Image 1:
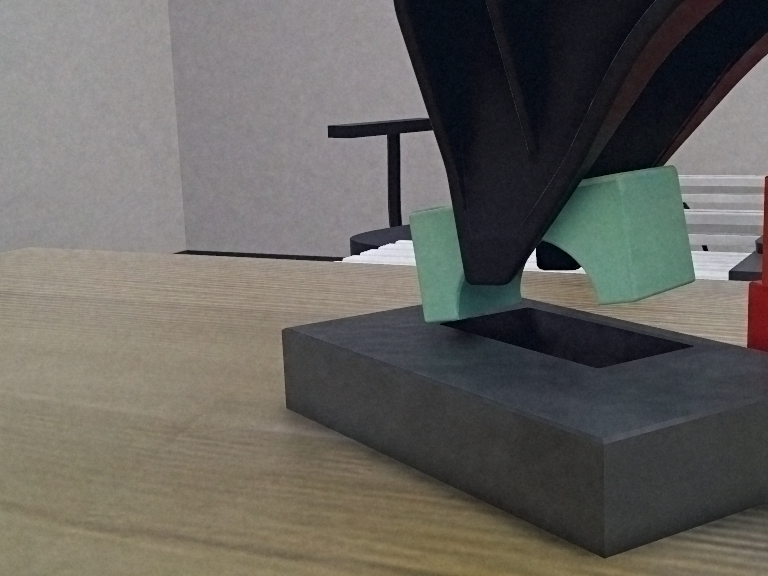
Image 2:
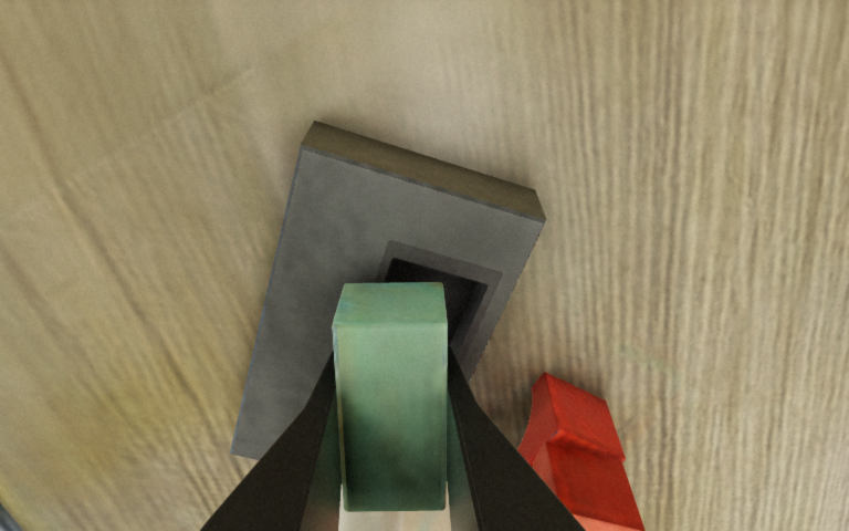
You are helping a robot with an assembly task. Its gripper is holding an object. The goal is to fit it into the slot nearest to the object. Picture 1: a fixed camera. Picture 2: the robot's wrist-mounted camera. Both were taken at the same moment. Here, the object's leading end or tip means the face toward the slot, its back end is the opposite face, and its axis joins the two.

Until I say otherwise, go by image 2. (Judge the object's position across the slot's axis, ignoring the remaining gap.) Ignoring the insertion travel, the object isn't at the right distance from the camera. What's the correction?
Bring it closer to the camera.
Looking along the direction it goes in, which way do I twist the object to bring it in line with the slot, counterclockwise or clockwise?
Twist it 18.4° clockwise.
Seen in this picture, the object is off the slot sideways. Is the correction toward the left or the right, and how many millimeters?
Toward the right, 4.3 mm
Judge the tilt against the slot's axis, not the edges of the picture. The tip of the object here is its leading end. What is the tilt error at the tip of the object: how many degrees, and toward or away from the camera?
10.8° away from the camera
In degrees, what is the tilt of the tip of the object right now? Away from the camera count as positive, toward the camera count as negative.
+10.8°
